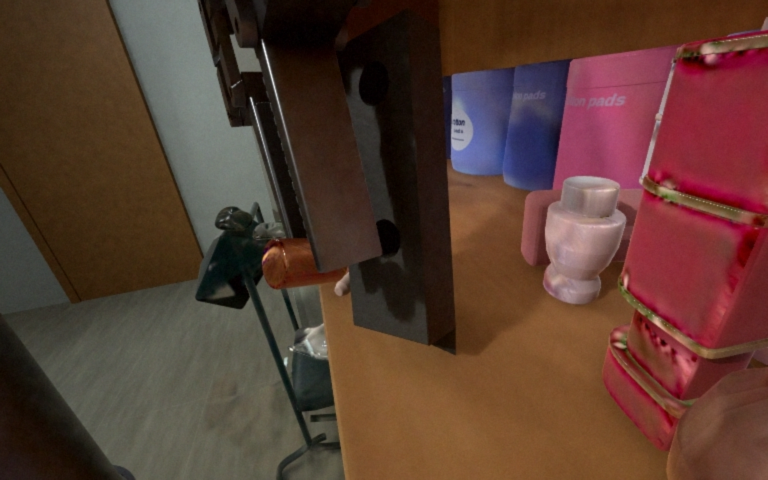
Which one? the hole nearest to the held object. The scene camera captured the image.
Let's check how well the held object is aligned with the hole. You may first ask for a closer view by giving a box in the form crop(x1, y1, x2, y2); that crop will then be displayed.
crop(230, 170, 450, 390)
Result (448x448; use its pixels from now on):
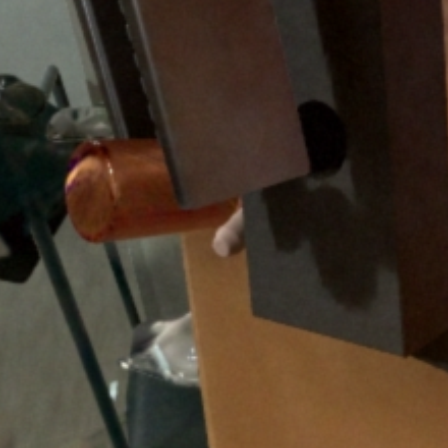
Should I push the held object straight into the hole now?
Not yet. Tilt the held object's tail end 8° down in the image, pivoting on its leading end. Move the held object 4 mm up in the image and 3 mm closer to the camera. Then guide it straight in.
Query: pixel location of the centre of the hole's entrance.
[315, 140]
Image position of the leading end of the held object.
[214, 183]
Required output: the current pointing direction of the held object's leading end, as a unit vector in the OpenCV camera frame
[0.67, 0.00, 0.74]
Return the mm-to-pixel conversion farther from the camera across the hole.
3.6
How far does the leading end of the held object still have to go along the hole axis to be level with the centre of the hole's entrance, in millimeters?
26 mm
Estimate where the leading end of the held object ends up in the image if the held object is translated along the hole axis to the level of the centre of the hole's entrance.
[310, 160]
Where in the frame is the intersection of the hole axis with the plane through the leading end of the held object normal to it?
[219, 160]
